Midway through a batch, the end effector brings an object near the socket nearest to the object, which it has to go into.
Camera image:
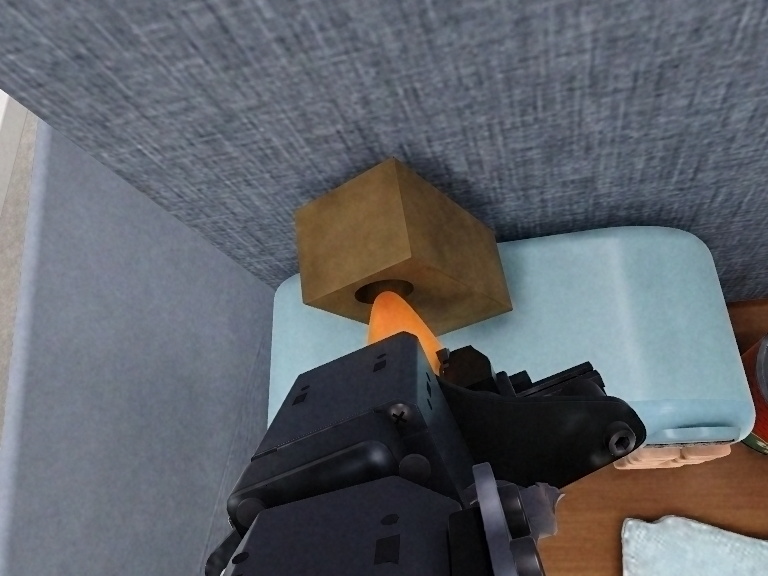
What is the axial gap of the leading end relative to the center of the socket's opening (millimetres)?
4

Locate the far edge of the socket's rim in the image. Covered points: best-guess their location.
[385, 303]

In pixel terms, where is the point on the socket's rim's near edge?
[382, 280]

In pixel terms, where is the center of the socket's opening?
[384, 292]

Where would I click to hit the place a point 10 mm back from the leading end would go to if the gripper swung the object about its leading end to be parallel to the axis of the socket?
[388, 319]

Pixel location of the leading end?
[384, 292]

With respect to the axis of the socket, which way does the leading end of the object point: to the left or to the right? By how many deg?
7 degrees left

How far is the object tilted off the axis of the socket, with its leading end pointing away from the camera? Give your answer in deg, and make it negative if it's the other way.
1

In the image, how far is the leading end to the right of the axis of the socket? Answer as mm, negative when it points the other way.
0

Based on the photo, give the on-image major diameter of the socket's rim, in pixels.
60

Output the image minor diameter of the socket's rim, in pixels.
23

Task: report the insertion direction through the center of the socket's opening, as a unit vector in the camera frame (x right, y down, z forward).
[-0.14, -0.91, 0.39]

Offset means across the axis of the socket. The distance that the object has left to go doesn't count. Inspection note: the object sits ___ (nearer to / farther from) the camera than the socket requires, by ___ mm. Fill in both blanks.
Nearer to, 8 mm

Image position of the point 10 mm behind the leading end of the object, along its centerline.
[392, 318]
